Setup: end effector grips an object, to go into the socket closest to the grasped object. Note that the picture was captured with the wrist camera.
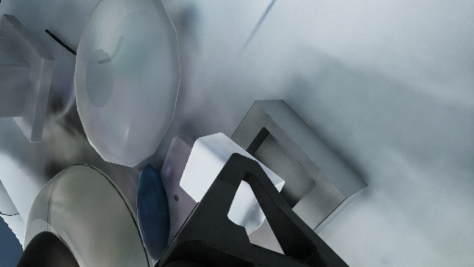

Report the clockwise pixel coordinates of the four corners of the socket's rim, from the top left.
(264, 125), (316, 182), (281, 219), (236, 163)
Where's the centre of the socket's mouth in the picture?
(272, 172)
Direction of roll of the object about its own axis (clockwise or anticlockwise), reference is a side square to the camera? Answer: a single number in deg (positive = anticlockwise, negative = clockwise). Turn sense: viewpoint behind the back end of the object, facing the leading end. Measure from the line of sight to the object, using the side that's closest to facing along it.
+32
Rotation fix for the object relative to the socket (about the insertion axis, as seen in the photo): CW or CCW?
CW
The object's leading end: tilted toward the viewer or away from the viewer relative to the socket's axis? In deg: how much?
Away, 1°
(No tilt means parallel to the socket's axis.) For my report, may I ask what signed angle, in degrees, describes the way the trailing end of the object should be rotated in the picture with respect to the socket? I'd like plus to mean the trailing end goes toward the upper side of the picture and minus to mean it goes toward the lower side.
+5°
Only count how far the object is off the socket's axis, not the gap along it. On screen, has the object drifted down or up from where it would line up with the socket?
Up
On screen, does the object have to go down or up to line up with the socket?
Down
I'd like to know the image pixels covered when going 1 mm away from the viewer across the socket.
1.3
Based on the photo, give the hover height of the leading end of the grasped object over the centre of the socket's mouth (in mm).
26.2 mm
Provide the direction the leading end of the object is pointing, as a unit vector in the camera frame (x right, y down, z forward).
[0.60, -0.17, 0.78]
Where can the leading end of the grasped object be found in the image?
(241, 178)
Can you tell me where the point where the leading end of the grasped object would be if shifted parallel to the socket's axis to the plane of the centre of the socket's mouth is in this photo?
(268, 170)
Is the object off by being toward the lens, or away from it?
Away from the lens, 2.7 mm.
